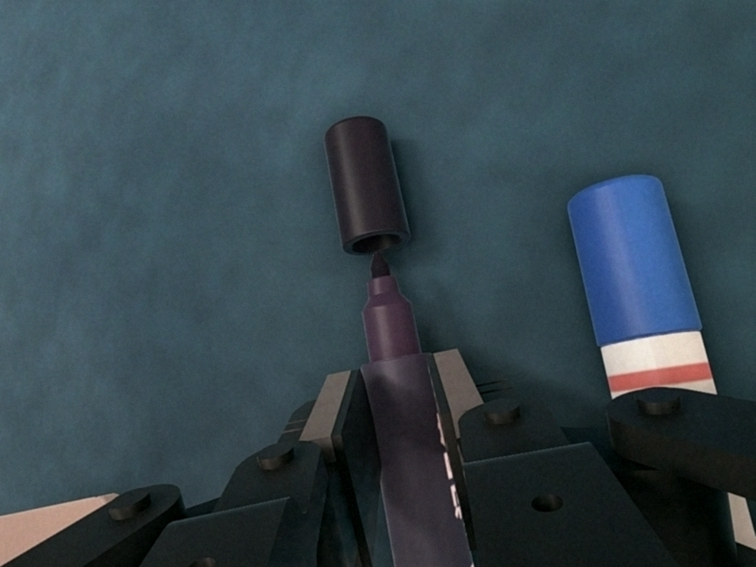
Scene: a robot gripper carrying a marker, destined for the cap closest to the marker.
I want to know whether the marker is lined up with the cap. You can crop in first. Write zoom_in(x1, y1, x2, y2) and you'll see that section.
zoom_in(240, 160, 470, 390)
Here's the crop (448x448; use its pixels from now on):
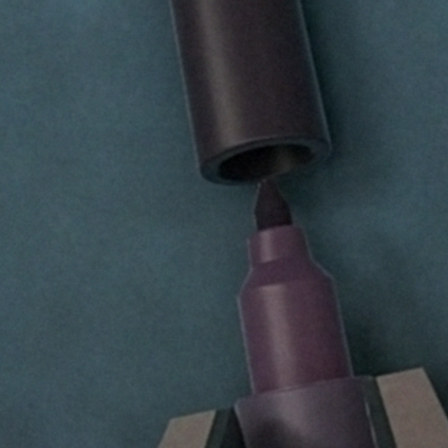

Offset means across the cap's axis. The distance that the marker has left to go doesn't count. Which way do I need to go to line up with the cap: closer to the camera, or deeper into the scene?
Deeper into the scene.

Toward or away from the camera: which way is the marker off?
Toward the camera

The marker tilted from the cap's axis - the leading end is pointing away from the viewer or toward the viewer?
Toward

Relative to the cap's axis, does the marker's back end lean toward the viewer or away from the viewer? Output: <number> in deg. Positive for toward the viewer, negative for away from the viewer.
-4

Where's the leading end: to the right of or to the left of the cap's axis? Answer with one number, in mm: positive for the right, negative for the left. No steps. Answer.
0

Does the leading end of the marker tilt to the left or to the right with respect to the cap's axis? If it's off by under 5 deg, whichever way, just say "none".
none
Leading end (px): (266, 180)
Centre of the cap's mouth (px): (265, 163)
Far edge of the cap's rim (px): (268, 178)
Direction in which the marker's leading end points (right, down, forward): [-0.17, -0.97, 0.19]
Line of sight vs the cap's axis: 71 deg
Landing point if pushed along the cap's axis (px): (259, 143)
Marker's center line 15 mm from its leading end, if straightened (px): (289, 299)
